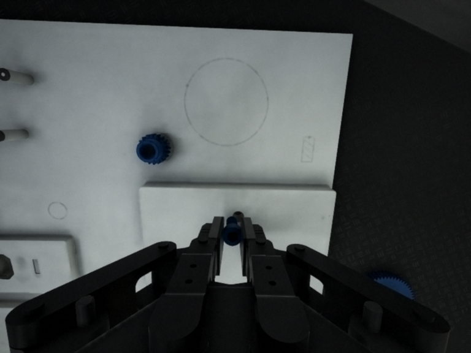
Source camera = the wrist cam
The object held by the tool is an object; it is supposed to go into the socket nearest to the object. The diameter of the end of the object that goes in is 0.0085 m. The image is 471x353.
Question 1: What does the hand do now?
Swing the object's back end 5.1° away from the viewer, pivoting on its leading end. Shift the object 5.2 mm to the right and 2.3 mm toward the viewer. Then slide it straight in.
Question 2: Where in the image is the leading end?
(231, 221)
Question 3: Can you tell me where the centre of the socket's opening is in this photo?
(238, 216)
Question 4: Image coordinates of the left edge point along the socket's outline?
(232, 217)
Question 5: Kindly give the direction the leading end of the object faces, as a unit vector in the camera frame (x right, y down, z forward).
[-0.04, -0.15, 0.99]
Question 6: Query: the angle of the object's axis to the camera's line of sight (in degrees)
19.9
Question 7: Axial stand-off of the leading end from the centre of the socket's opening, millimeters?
2.3 mm
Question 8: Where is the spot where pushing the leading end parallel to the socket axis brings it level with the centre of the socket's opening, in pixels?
(231, 220)
